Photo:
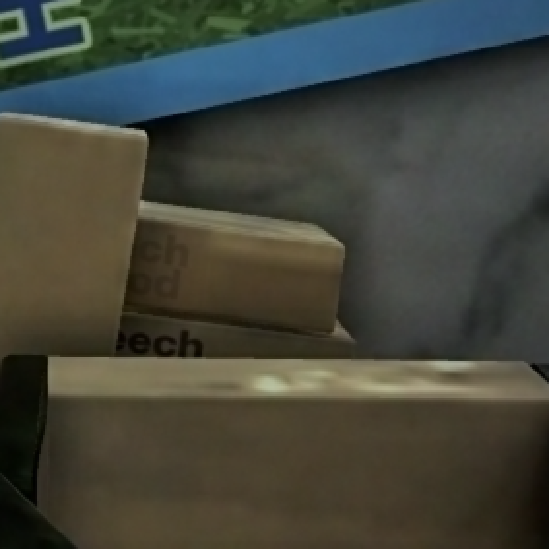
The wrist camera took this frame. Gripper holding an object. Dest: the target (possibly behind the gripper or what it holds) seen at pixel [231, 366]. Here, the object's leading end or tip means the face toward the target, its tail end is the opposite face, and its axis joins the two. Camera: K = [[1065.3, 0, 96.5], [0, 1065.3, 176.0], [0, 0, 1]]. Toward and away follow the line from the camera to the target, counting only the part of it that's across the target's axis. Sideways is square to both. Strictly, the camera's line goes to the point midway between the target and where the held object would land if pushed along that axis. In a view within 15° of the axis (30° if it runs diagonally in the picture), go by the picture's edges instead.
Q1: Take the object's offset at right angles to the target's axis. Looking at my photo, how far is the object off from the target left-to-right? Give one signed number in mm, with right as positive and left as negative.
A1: +2.1 mm
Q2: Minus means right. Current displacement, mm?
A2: -2.1 mm
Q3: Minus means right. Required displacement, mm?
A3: 2.1 mm
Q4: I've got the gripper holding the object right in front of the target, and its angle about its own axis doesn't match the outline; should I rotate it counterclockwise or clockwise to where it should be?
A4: Rotate it 6° clockwise.
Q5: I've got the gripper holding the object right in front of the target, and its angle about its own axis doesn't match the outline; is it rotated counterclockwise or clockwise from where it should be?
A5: It's rotated 6° counterclockwise from where it should be.
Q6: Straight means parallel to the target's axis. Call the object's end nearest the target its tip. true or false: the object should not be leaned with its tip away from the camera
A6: false
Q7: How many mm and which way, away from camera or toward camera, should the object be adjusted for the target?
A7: 5.7 mm toward the camera.
